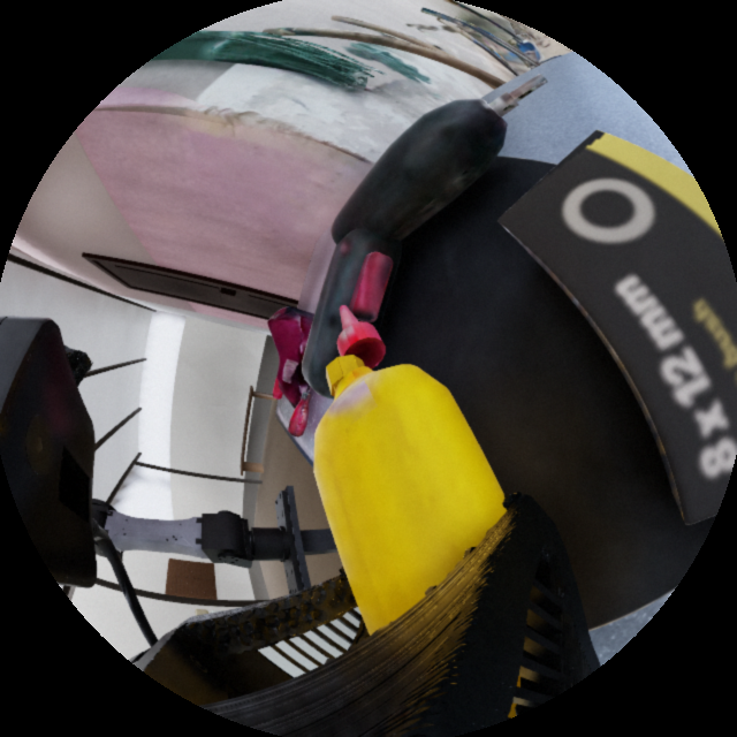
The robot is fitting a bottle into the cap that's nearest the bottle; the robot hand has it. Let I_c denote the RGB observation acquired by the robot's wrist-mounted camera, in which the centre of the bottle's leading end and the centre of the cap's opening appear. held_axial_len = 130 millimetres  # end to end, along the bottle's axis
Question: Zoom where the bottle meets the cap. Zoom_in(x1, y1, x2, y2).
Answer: zoom_in(230, 270, 430, 470)
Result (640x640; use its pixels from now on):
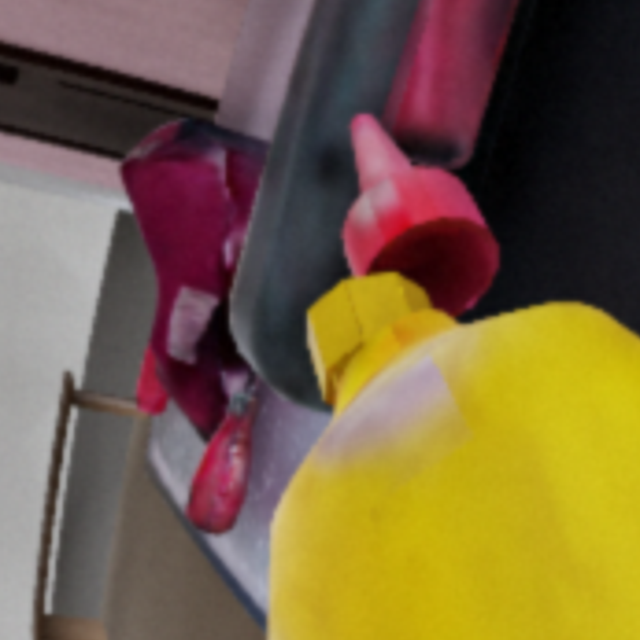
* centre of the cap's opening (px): (431, 276)
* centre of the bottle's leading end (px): (365, 315)
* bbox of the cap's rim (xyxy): [369, 226, 491, 321]
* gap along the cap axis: 7 mm
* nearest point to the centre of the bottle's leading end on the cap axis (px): (449, 315)
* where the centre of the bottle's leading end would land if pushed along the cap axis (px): (351, 274)
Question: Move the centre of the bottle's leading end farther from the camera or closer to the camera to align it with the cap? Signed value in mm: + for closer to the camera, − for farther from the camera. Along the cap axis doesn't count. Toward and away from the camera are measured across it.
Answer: -6
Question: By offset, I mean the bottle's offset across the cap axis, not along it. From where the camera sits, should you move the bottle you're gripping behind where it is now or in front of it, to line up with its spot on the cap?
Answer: Behind
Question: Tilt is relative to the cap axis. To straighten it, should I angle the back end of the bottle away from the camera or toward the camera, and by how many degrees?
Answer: Toward the camera, 4 degrees
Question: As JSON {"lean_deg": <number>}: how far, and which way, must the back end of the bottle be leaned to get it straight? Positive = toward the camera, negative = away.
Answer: {"lean_deg": 4}
